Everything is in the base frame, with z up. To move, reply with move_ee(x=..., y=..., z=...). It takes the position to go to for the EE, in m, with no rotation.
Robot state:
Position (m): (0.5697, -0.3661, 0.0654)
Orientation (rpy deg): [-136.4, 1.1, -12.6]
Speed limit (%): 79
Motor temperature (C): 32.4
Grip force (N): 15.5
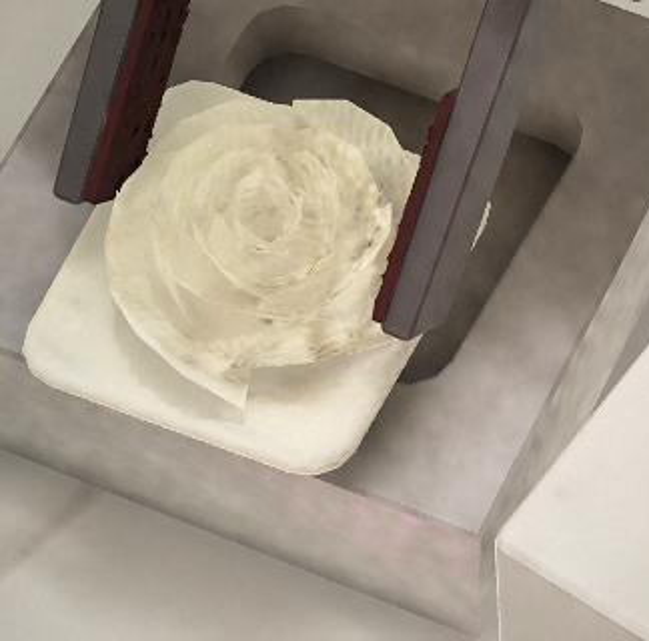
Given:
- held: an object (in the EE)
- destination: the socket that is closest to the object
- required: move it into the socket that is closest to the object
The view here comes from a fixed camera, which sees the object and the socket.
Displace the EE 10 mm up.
move_ee(x=0.5697, y=-0.3661, z=0.0754)
